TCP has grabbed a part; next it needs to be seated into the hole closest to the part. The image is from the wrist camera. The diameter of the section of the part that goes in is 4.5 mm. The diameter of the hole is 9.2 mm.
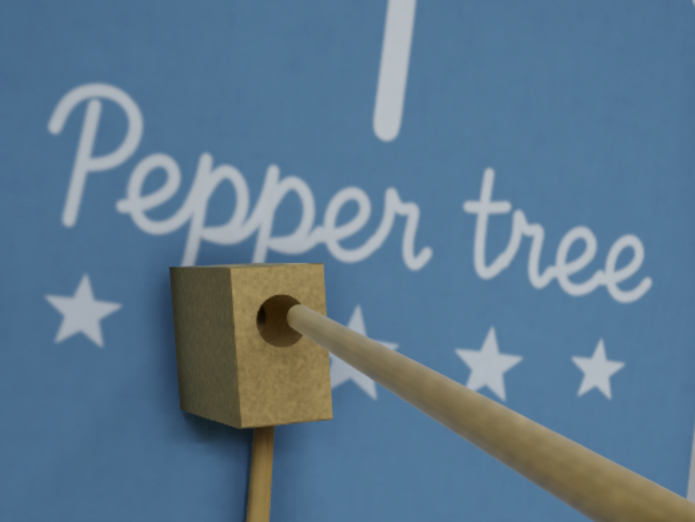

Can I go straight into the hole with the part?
Not yet. Swing the part's tail end 6 degrees toward the top of the picture and 6 degrees away from the viewer, pivoting on its leading end. Move the part 1.8 mm away from the viewer. Then slide it straight in.
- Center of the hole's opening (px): [281, 321]
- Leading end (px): [298, 316]
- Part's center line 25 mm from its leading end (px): [336, 338]
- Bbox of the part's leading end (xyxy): [285, 304, 311, 329]
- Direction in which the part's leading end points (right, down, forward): [-0.37, -0.22, 0.90]
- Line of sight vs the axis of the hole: 19 degrees
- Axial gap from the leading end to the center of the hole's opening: 13.2 mm
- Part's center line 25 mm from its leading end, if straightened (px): [354, 322]
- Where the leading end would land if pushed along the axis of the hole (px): [272, 314]
